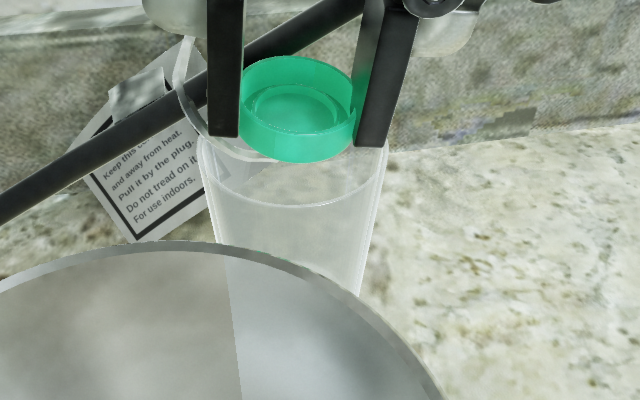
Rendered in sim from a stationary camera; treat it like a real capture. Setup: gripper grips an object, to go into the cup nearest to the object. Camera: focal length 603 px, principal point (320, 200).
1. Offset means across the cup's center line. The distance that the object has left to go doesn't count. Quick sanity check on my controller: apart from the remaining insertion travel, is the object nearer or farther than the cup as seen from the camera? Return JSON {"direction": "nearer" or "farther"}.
{"direction": "nearer"}
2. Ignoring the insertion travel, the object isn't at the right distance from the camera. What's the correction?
Move it farther from the camera.
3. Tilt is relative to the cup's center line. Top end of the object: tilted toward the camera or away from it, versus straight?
Toward
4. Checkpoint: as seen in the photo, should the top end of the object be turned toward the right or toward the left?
left
